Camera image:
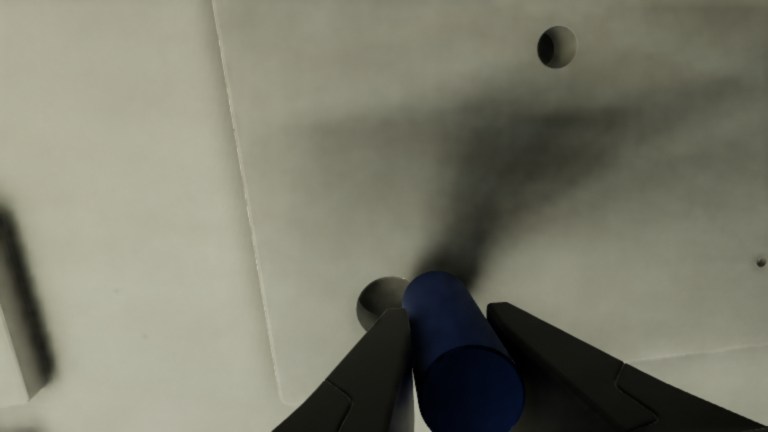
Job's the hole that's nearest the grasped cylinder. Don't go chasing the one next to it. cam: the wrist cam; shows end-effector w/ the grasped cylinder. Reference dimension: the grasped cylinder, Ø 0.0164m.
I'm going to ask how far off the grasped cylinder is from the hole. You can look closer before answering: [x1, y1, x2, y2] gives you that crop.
[290, 102, 620, 432]
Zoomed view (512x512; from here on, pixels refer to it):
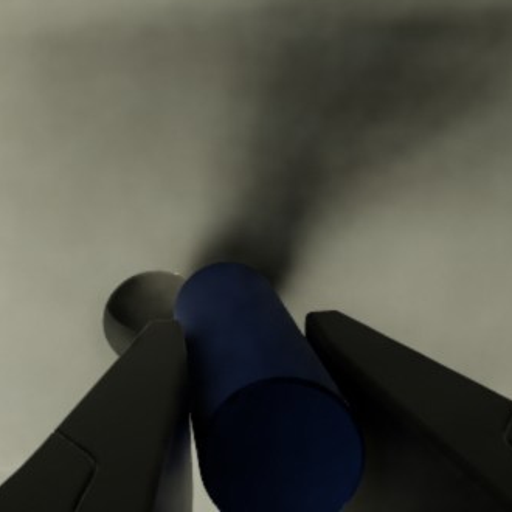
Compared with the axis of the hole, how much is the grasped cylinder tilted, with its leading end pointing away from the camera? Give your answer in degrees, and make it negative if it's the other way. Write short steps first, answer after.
Leading end at [226, 312]
30 mm back along its center line: [254, 385]
If it were straight, that would be at [266, 413]
The difference has a component of 29.1 px towards the camera
At about 7.39 px/mm, that's 29.1 / 7.39 = 3.9 mm
Its tail end leans asin(3.9 / 30) = 7° that way, so its leading end points away from the camera
Final answer: +7
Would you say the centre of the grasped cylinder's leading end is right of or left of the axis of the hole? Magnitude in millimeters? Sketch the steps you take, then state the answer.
Leading end at [226, 312], hole at [156, 320]
Gap along the axis ≈ 4.7 mm
Pushed straight in, it lands at [221, 300]
Its miss has a component of 68.4 px right
Scale that way ≈ 6.21 px/mm
Offset = 68.4 / 6.21 = 11.0 mm
Final answer: Right, 11.0 mm
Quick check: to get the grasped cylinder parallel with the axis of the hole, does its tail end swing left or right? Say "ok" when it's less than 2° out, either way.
ok
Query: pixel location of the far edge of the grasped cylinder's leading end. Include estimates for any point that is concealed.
[240, 361]
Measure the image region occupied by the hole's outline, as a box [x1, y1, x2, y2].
[103, 271, 207, 368]
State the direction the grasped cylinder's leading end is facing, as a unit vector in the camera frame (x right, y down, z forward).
[-0.02, -0.13, 0.99]
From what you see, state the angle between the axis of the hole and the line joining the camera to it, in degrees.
25°
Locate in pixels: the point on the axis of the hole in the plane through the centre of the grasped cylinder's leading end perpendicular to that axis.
[158, 333]
